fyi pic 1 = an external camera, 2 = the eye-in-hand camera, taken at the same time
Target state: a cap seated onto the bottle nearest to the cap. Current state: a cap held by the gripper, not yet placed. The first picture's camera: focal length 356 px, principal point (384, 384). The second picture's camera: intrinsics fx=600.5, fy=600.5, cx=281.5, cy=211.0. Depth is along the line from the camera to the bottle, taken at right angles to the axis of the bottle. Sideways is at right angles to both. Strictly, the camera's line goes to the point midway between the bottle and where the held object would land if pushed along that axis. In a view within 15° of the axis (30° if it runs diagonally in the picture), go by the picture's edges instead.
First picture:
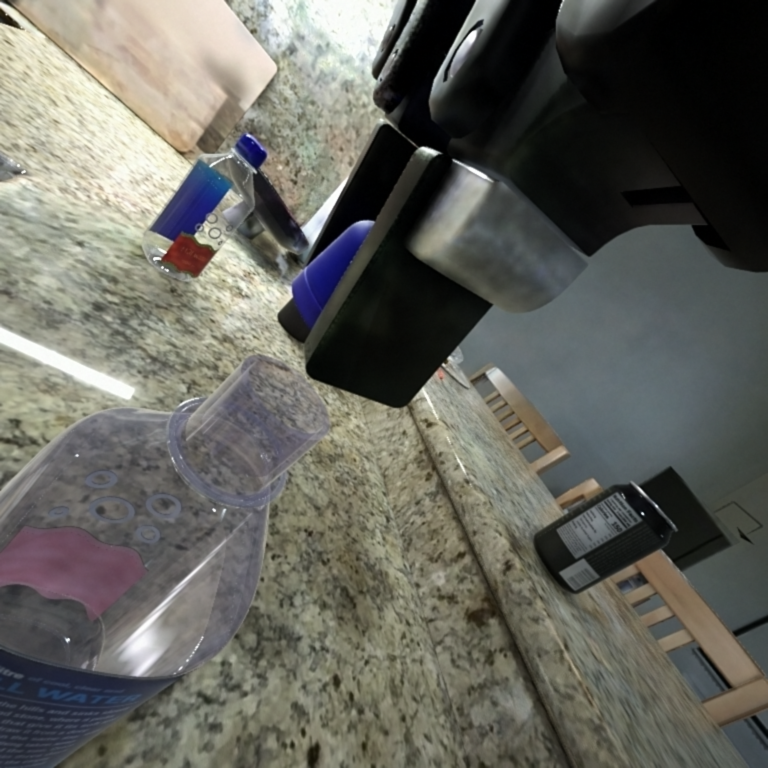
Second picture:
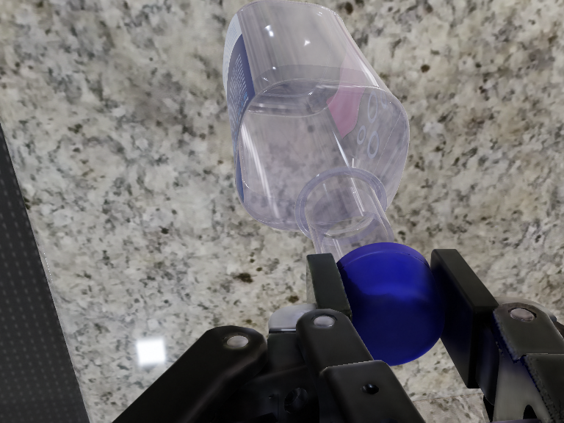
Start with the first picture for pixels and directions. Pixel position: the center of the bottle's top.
(289, 395)
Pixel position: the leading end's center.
(344, 332)
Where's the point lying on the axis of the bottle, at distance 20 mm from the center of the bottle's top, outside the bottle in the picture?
(349, 337)
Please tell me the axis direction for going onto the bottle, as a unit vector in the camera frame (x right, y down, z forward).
[-0.72, 0.64, 0.27]
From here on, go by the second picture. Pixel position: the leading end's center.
(378, 283)
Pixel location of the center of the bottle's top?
(354, 244)
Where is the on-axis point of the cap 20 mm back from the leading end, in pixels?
(392, 334)
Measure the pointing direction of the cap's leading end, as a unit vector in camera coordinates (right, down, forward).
[-0.05, -0.57, 0.82]
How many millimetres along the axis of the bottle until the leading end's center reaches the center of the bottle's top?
20 mm
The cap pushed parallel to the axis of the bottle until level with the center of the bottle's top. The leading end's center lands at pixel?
(362, 242)
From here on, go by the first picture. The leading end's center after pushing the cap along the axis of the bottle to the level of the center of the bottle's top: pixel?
(287, 388)
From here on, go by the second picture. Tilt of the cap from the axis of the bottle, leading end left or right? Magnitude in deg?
Right, 4°
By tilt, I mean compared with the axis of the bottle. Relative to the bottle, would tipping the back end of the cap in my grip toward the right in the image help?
Yes
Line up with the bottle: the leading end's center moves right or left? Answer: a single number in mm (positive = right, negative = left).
-2
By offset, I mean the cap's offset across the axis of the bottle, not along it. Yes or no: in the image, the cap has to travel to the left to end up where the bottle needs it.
Yes
